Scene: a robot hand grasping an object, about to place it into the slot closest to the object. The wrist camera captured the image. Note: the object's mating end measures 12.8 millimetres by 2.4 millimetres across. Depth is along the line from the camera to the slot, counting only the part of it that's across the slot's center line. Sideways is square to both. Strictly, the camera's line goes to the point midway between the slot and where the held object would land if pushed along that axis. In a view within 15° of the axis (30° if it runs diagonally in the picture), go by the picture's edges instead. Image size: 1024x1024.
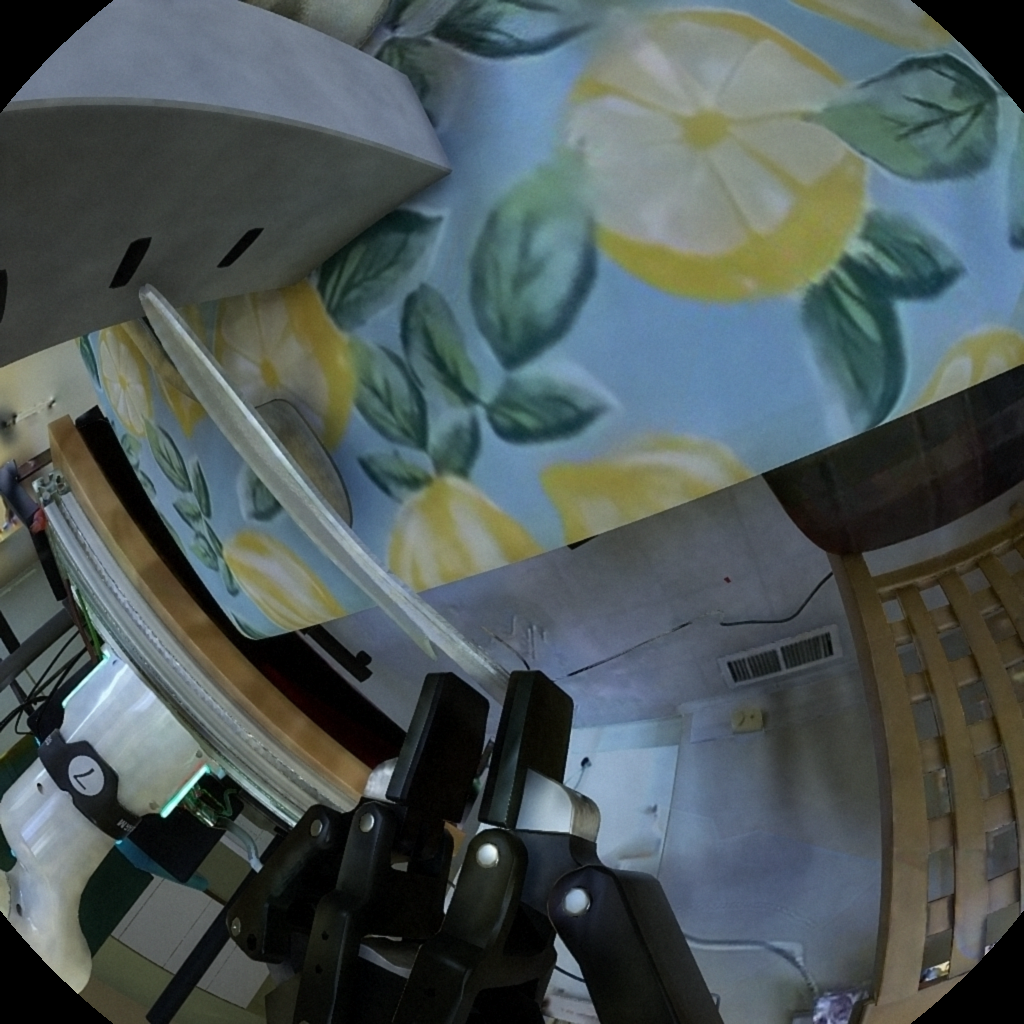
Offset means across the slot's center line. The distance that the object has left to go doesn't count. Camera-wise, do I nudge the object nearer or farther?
nearer
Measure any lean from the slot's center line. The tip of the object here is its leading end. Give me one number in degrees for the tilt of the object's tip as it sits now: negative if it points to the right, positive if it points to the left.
+13.7°
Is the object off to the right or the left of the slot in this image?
The right
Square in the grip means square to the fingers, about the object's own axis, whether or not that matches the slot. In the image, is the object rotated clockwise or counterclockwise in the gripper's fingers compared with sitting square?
counterclockwise
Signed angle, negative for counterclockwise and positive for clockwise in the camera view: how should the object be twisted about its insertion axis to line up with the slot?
8.4°
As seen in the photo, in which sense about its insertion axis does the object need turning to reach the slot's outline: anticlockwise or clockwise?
clockwise
